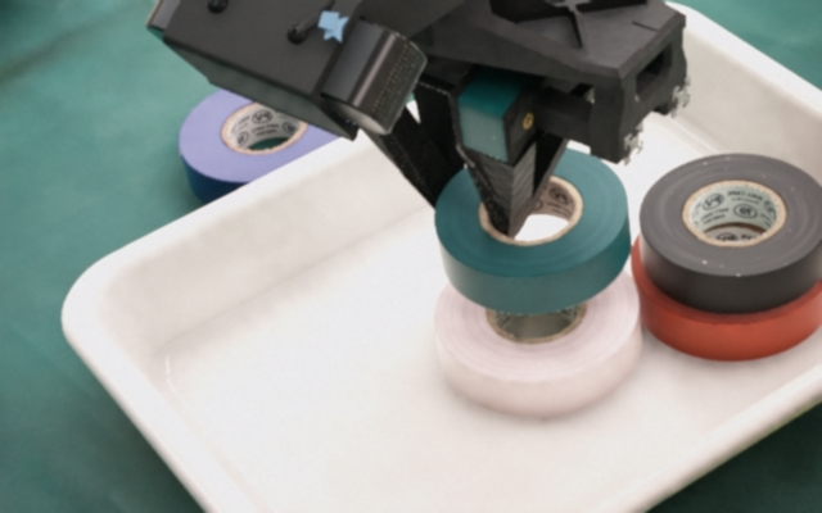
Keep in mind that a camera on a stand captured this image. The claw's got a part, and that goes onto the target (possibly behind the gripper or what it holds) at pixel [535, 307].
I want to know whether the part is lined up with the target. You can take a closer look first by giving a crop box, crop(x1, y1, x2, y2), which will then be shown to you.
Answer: crop(300, 70, 730, 500)
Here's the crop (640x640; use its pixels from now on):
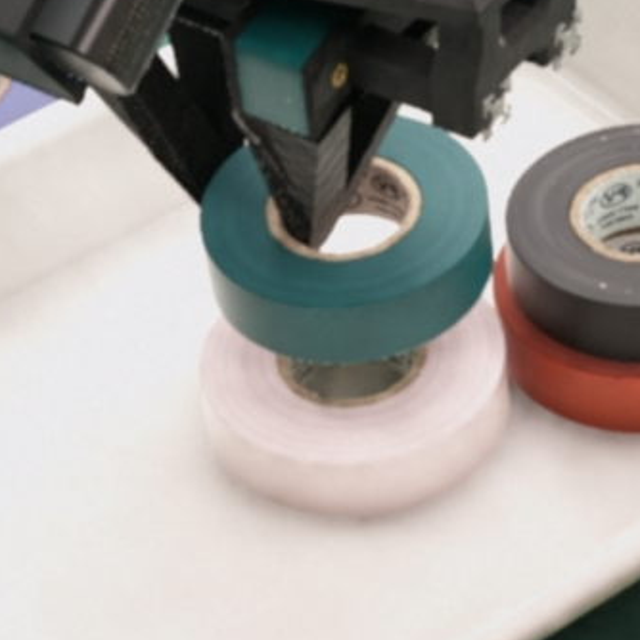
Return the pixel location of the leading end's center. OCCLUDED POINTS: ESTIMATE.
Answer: (350,262)
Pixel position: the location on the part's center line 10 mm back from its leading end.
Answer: (346,232)
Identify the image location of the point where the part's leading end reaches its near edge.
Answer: (362,363)
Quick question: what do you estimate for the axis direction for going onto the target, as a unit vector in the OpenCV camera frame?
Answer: [0.13, 0.74, 0.66]
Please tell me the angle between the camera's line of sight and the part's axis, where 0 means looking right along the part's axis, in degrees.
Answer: 46
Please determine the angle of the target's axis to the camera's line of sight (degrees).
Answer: 47
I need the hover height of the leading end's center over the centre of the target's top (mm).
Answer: 20.4
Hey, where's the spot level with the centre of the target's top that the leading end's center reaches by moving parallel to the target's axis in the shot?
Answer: (357,322)
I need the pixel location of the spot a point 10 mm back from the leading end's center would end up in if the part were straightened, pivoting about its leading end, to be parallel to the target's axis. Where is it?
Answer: (347,231)
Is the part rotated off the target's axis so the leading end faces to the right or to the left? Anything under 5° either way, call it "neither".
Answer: neither
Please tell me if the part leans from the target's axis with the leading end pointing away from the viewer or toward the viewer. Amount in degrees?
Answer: 2° away
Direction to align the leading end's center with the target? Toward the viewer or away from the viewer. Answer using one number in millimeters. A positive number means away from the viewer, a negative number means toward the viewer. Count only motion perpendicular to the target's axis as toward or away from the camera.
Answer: -10.7
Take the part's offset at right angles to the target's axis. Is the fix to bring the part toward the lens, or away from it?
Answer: Toward the lens, 10.7 mm.
